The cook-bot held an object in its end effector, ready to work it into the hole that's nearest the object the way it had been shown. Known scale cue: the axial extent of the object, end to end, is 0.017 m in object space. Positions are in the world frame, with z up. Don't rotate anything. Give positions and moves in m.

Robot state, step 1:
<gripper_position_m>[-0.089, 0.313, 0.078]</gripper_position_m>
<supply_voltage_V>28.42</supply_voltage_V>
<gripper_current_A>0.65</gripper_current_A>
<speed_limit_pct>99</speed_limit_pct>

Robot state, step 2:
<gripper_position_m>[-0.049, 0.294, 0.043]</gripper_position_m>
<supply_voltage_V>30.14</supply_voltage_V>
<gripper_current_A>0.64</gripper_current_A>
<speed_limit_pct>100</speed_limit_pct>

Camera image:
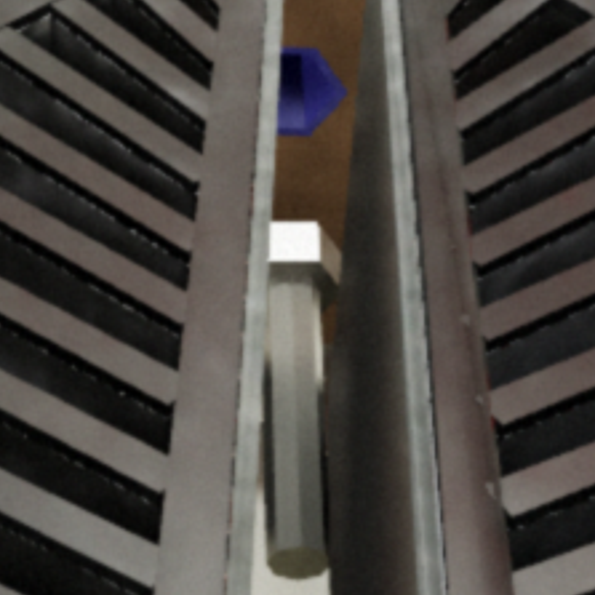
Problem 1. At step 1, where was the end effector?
[-0.089, 0.313, 0.078]
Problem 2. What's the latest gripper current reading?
0.64 A
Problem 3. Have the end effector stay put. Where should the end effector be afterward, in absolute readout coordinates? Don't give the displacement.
[-0.049, 0.294, 0.043]
